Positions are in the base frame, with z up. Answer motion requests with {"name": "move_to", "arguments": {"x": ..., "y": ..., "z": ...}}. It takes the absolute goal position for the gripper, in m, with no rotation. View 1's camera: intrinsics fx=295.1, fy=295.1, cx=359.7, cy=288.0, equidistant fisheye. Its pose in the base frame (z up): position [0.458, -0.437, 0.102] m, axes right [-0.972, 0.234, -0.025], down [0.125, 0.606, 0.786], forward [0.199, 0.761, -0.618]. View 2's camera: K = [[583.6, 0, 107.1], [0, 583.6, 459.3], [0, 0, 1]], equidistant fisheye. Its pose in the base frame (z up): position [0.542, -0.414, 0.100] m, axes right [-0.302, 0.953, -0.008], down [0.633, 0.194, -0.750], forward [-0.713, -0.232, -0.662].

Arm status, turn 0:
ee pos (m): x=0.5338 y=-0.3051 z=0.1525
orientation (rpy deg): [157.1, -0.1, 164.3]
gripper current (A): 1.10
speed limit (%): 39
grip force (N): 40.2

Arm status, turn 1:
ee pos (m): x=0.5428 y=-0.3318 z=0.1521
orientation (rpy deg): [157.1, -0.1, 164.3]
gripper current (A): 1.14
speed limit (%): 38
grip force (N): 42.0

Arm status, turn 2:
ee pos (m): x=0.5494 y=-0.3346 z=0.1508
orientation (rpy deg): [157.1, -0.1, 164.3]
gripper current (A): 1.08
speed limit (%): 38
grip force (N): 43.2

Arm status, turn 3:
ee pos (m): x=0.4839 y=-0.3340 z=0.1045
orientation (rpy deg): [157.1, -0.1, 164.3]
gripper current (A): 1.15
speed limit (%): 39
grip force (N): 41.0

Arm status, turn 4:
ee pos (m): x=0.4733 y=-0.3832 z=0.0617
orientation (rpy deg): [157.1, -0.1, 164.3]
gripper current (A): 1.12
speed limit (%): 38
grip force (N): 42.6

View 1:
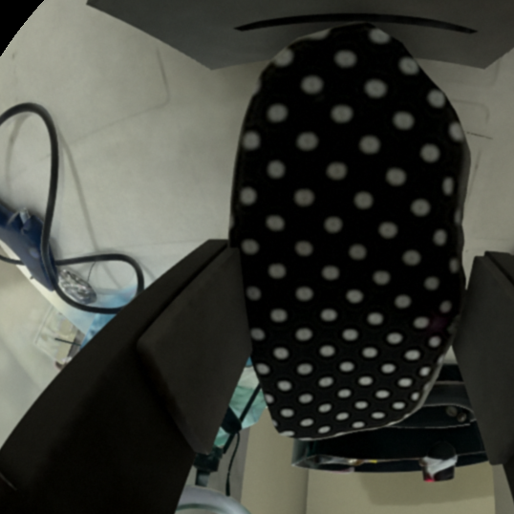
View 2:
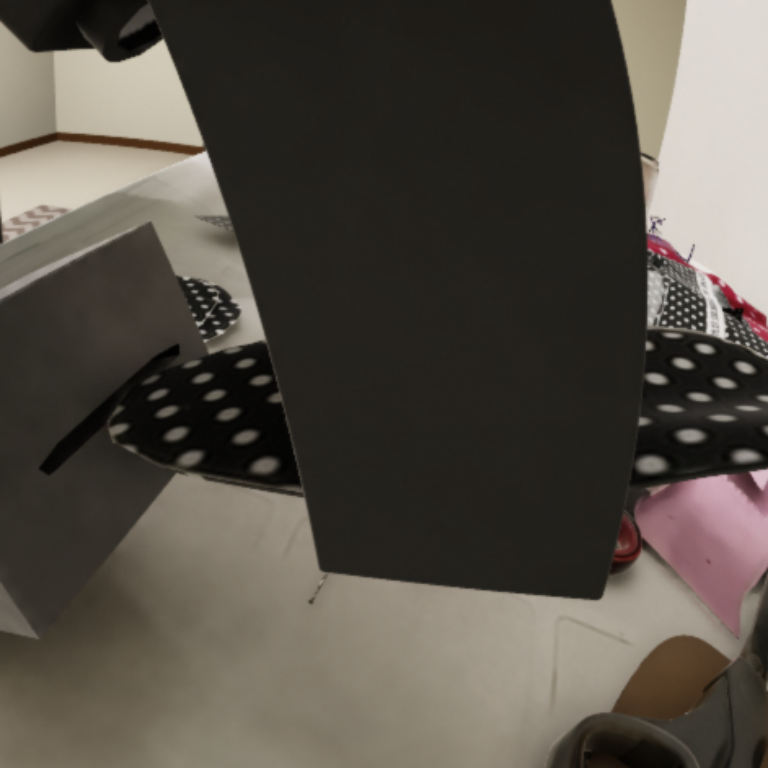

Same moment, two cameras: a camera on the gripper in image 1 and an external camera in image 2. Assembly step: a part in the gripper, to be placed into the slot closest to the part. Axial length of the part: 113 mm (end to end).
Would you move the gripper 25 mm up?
{"name": "move_to", "arguments": {"x": 0.4733, "y": -0.3832, "z": 0.0867}}

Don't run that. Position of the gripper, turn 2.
x=0.5494 y=-0.3346 z=0.1508

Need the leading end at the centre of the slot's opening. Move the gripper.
{"name": "move_to", "arguments": {"x": 0.4729, "y": -0.3842, "z": 0.0611}}
